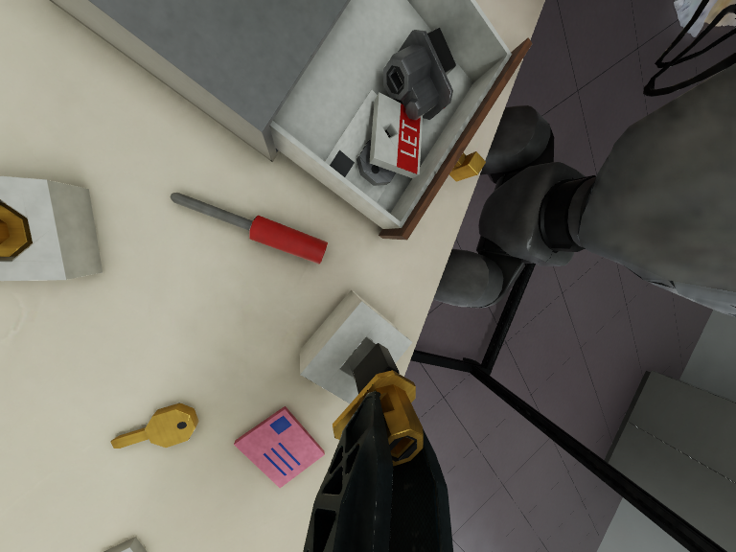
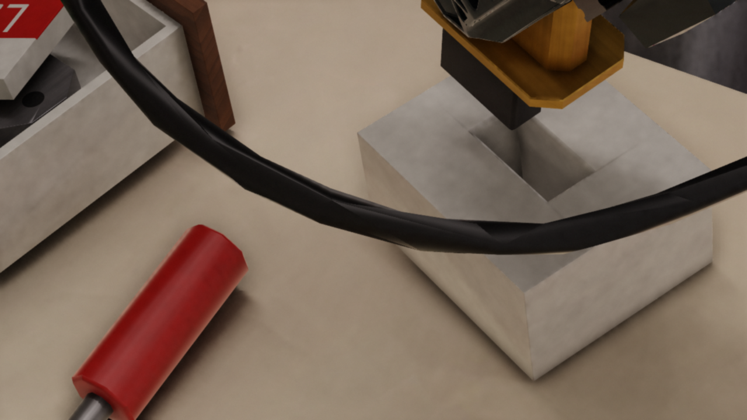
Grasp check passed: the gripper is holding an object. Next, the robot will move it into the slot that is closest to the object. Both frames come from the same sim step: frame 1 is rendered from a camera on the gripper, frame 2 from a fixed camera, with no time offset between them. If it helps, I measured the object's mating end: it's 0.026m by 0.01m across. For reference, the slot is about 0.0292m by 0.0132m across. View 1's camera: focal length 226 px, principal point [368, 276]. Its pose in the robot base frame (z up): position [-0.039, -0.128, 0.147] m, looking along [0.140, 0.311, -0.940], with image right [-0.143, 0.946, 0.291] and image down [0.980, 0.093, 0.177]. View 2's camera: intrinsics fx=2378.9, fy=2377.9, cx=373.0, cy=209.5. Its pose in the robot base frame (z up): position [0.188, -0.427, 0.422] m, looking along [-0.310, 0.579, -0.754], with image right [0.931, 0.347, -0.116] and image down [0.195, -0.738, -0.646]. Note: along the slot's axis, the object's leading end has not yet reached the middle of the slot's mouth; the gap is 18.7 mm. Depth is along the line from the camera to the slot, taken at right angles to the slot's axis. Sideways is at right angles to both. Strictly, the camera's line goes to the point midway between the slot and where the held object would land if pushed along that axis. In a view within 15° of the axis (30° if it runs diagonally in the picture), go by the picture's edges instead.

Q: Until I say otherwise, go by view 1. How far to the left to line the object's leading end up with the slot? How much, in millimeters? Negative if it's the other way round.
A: 5.4
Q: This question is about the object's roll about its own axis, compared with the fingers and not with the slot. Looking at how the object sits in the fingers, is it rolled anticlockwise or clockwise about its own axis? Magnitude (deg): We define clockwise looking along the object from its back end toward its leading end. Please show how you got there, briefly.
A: Across its leading end, its midline runs from [357, 373] to [382, 345]
Square in the fingers, that would run from [357, 373] to [383, 345]
So it's rolled about 1° anticlockwise
Answer: anticlockwise, 1°
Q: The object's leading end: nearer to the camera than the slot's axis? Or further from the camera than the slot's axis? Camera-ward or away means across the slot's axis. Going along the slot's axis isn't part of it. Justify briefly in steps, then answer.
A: View 1: leading end at [370, 359], slot at [360, 357]
View 2: leading end at [490, 88], slot at [530, 150]
Let g be the gap along the axis, d the offset away from view 1's camera, and s the offset to the right in view 1
s ≈ 5.4 mm
In view 1 it looks 4.3 mm out along the axis: 0.55 g + 0.83 d - 0.02 s = 4.3
In view 2 it looks -8.0 mm across the axis (right is positive): 0.98 d - 0.2 s = -8.0
Solving: g = 18.7 mm, d = -7.1 mm
Answer: nearer
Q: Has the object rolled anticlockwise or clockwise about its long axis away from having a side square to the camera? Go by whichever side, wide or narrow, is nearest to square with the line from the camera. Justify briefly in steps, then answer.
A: Across its leading end, its midline runs from [357, 373] to [382, 345]
Square to the camera, that would run from [351, 367] to [388, 352]
So it's rolled about 34° anticlockwise
Answer: anticlockwise
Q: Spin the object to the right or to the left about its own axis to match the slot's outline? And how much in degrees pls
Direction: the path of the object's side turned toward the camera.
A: right, 4°
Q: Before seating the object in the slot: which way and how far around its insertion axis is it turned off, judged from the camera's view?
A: counterclockwise 4°
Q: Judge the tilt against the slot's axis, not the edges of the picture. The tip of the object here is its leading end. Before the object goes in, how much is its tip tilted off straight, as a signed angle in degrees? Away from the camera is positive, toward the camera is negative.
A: -6°
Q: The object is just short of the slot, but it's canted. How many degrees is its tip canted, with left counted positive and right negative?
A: -7°
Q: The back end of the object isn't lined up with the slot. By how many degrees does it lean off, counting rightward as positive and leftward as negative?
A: -7°
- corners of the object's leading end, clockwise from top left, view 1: [377, 341], [388, 348], [363, 376], [351, 370]
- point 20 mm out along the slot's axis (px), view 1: [368, 373]
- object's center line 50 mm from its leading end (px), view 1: [396, 432]
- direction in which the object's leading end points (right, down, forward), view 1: [-0.22, -0.32, 0.92]
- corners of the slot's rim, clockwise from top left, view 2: [469, 130], [515, 102], [593, 171], [547, 201]
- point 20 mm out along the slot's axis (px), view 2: [525, 93]
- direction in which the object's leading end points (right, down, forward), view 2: [-0.01, 0.58, 0.82]
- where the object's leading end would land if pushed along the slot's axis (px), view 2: [496, 142]
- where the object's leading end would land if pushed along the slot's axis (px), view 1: [362, 346]
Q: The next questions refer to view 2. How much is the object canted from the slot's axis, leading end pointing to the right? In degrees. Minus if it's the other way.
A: -7
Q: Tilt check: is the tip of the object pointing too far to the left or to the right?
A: left
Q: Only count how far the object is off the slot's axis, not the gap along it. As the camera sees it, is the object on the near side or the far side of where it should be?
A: the far side
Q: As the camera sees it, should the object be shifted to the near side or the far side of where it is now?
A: the near side
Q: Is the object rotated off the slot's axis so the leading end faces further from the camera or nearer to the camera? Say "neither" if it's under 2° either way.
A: further
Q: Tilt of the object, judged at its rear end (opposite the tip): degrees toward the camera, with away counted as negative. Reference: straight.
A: 6°
